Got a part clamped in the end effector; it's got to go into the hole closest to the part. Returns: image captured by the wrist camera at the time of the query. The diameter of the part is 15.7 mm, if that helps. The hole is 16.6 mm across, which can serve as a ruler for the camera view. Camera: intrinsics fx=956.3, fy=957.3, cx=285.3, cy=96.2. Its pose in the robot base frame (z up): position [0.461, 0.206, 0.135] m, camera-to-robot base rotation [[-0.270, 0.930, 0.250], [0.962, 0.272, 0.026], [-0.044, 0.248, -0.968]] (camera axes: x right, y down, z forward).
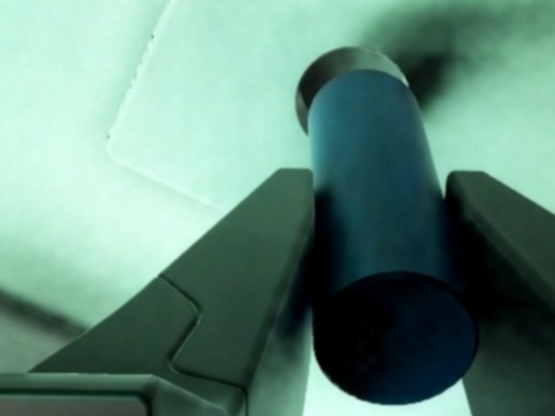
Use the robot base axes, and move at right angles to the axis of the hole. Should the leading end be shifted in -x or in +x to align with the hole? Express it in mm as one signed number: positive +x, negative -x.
-0.1
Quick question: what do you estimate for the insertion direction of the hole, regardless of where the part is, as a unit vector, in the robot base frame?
[0.00, 0.00, -1.00]
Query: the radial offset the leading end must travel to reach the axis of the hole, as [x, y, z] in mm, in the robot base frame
[-0.1, -1.5, 0.0]
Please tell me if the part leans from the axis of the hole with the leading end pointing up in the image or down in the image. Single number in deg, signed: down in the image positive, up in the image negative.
-10
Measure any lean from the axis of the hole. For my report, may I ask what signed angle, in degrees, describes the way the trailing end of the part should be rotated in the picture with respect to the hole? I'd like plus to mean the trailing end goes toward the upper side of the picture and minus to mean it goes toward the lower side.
+10°
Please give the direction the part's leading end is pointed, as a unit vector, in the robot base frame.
[-0.16, -0.08, -0.98]
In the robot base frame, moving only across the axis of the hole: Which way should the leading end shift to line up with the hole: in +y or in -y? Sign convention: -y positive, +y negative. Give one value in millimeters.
1.5
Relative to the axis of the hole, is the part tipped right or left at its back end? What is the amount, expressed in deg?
Right, 2 degrees
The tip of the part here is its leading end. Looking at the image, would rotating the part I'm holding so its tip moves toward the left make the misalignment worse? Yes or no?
Yes
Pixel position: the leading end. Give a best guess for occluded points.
[364, 119]
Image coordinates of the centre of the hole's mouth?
[352, 102]
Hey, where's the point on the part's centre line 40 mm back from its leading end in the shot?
[388, 287]
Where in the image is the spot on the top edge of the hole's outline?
[353, 46]
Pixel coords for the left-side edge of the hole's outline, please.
[295, 101]
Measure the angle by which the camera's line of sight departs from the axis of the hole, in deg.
15 degrees
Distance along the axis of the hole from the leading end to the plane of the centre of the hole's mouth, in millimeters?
Unclear when looking along the axis: probably 0 to 14 mm. A side view would settle it.
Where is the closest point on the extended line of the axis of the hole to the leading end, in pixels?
[354, 115]
